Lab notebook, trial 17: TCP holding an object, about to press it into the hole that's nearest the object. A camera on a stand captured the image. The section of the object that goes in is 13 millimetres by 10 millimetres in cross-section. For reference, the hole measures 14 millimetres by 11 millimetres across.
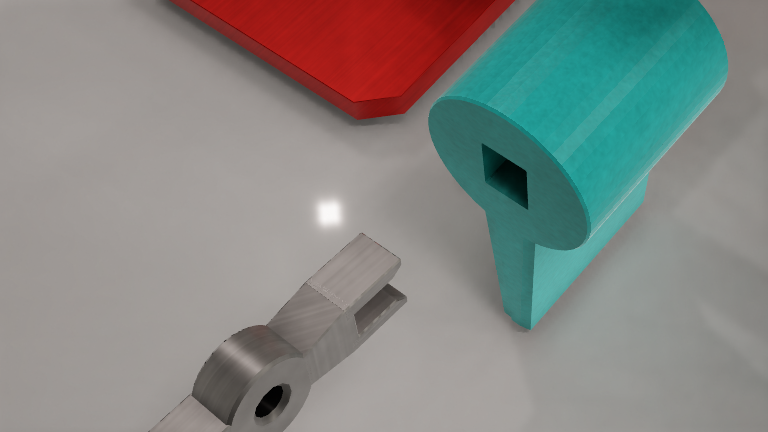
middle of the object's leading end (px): (385,266)
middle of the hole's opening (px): (505,176)
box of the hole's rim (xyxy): [481, 142, 528, 210]
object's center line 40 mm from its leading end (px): (223,415)
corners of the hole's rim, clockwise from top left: (481,142), (526,171), (528,210), (485,182)
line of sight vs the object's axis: 68°
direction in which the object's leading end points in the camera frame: [0.68, -0.61, 0.40]
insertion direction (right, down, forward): [0.66, -0.68, 0.33]
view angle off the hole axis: 66°
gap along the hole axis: 32.5 mm
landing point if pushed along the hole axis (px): (497,148)
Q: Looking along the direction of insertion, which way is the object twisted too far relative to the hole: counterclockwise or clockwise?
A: counterclockwise
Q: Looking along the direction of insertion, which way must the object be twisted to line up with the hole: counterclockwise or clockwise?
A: clockwise
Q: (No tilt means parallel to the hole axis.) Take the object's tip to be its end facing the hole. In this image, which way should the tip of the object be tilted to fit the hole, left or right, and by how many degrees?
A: Left, 3 degrees
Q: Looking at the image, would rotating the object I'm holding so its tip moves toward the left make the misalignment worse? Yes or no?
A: No
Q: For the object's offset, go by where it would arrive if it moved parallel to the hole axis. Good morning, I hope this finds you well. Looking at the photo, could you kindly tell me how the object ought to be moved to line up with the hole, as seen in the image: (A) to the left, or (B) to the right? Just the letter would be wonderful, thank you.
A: B
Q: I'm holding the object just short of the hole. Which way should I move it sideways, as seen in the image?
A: Right.
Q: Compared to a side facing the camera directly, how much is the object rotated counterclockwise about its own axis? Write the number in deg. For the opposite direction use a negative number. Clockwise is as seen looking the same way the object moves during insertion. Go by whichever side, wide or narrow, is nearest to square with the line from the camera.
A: 31
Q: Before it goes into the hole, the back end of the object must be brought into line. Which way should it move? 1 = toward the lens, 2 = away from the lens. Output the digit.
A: 2
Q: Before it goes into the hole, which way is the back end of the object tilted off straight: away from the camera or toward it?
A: The back end is tilted 5° toward the camera.
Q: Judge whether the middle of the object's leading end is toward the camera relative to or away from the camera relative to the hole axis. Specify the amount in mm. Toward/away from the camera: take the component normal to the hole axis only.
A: toward, 7.2 mm
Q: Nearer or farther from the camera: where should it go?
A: farther
